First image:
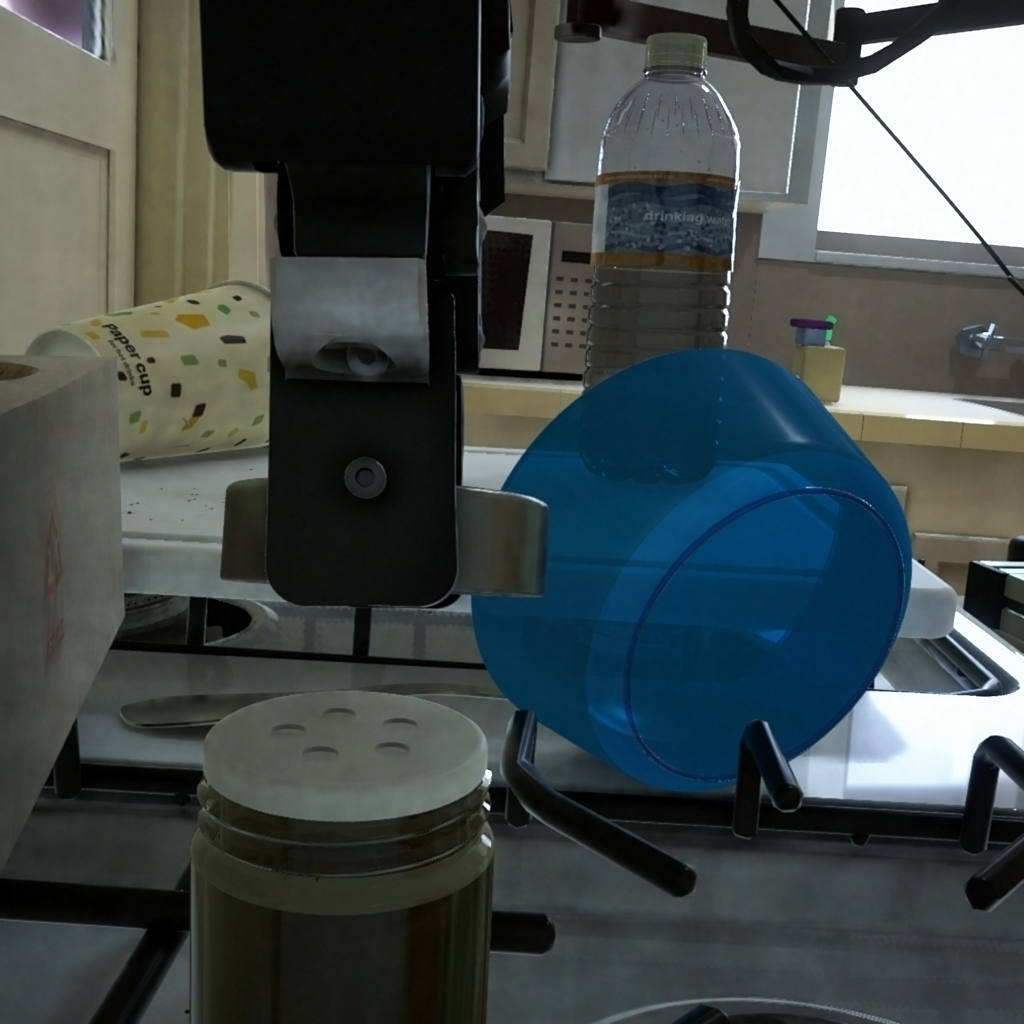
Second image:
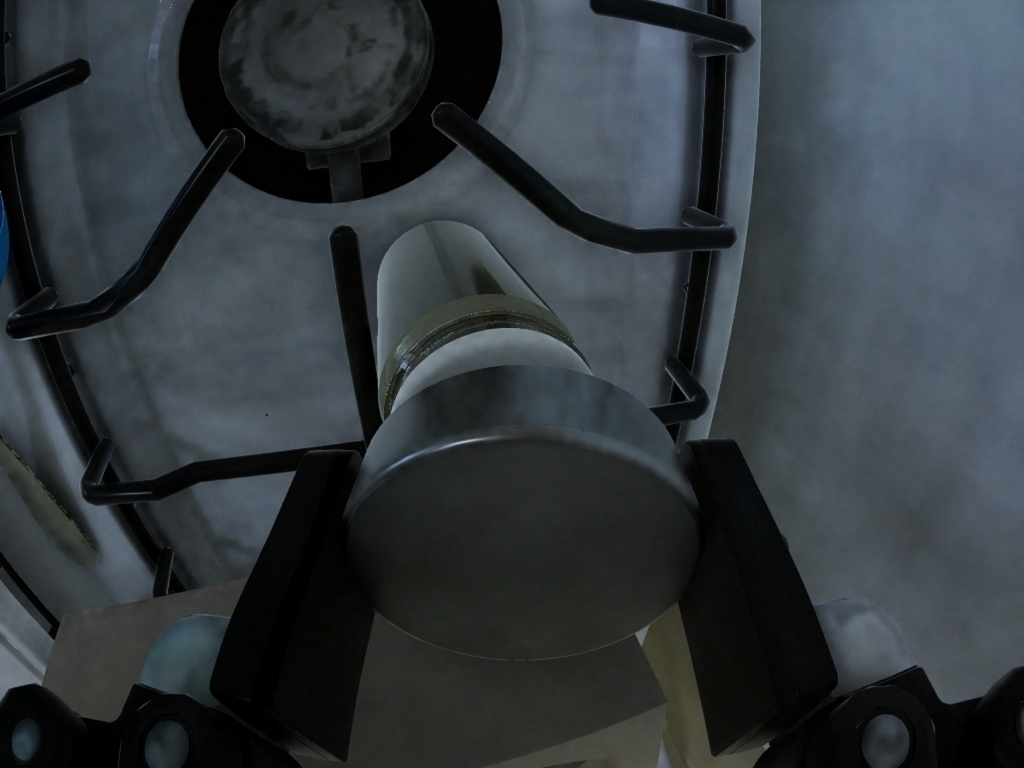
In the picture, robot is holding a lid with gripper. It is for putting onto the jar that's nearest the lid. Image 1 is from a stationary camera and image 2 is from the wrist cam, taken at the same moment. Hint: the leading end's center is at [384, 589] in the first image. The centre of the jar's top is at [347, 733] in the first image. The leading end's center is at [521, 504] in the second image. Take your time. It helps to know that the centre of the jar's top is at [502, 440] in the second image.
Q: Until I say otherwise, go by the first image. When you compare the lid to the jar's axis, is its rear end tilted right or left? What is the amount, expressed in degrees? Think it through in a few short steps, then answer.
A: Leading end at [384, 589]
10 mm back along its center line: [388, 517]
If it were straight, that would be at [386, 518]
The difference has a component of 2.2 px right
At about 7.27 px/mm, that's 2.2 / 7.27 = 0.3 mm
Its rear end leans asin(0.3 / 10) = 2° that way, so its leading end points left
Final answer: 2° right

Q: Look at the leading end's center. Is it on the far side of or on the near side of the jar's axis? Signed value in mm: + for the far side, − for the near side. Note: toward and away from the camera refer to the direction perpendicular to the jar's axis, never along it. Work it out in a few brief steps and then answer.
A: The first image: leading end at [384, 589], jar at [347, 733]
The second image: leading end at [521, 504], jar at [502, 440]
Let g be the gap along the axis, d the offset away from the first image's camera, and s the offset to the right in the first image
s ≈ 4.5 mm
In the first image it looks 19.7 mm out along the axis: 0.94 g + 0.35 d = 19.7
In the second image it looks -0.9 mm across the axis (right is positive): -0.99 d + 0.14 s = -0.9
Solving: g = 20.4 mm, d = 1.5 mm
Final answer: 1.5

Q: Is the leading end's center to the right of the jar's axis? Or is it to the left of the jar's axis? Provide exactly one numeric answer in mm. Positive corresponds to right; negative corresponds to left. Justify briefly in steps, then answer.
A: Leading end at [384, 589], jar at [347, 733]
Gap along the axis ≈ 20.5 mm
Pushed straight on, it lands at [379, 729]
Its miss has a component of 31.9 px right
Scale that way ≈ 7.15 px/mm
Offset = 31.9 / 7.15 = 4.5 mm
Final answer: 4.5

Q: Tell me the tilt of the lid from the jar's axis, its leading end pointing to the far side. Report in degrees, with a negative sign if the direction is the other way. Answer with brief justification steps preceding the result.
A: If it were straight, the lid would be seen about 76° from end-on
It's seen about 91° from end-on
Its rear end leans 91 - 76 = 15° to the far side, so its leading end points to the near side
Final answer: -15
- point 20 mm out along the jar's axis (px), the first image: [351, 594]
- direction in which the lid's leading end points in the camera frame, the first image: [-0.05, 1.00, -0.08]
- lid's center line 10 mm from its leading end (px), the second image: [522, 561]
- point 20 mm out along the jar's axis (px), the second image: [534, 520]
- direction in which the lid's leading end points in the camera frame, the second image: [0.01, -0.51, 0.86]
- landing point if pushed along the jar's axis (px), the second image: [490, 422]

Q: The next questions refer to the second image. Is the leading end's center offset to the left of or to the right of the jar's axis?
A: left

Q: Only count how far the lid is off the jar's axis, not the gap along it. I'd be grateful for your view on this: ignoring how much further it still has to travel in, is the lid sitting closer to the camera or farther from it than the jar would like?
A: closer

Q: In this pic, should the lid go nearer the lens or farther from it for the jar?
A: Farther
